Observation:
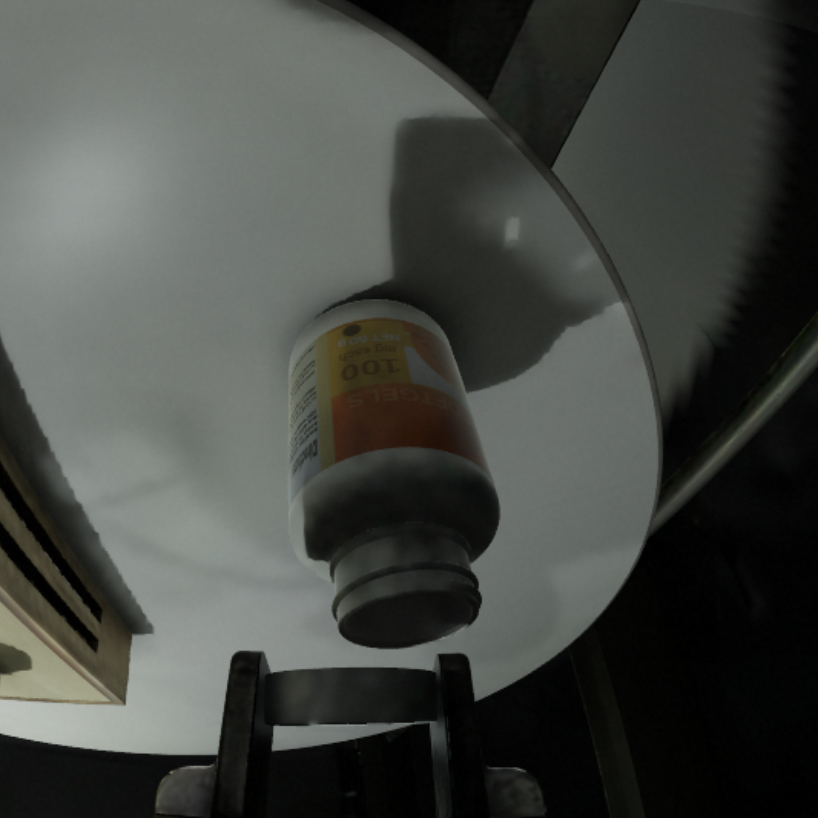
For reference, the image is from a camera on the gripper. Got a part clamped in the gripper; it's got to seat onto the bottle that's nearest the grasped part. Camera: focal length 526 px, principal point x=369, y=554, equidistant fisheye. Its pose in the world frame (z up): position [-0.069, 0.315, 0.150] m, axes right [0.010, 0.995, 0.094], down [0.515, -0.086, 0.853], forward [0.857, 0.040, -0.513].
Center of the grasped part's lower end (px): x=350, y=677
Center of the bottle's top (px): x=409, y=623
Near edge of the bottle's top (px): x=410, y=591
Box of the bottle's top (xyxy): [337, 590, 479, 649]
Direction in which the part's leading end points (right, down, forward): [-0.02, -0.94, 0.33]
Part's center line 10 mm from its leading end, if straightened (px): x=354, y=719
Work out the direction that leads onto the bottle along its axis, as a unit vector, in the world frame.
[0.00, 0.00, -1.00]
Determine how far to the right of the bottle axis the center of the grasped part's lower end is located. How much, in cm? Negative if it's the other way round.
-1.5
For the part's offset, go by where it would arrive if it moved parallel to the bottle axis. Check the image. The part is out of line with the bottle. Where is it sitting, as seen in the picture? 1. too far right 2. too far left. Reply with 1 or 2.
2
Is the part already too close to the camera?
Yes
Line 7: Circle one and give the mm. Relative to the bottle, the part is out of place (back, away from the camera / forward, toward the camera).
Forward, toward the camera, 1 mm
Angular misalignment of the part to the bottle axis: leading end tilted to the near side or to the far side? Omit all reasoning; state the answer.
Near side
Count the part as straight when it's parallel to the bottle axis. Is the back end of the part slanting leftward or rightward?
It slants leftward.
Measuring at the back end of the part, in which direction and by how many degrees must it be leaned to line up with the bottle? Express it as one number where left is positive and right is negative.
-4.6°
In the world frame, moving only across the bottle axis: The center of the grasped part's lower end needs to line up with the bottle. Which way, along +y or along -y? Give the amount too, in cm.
+y, 1.5 cm
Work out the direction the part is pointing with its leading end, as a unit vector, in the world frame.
[-0.20, 0.07, -0.98]
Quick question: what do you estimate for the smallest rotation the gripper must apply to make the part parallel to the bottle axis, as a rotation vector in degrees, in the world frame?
[-4, -12, 0]
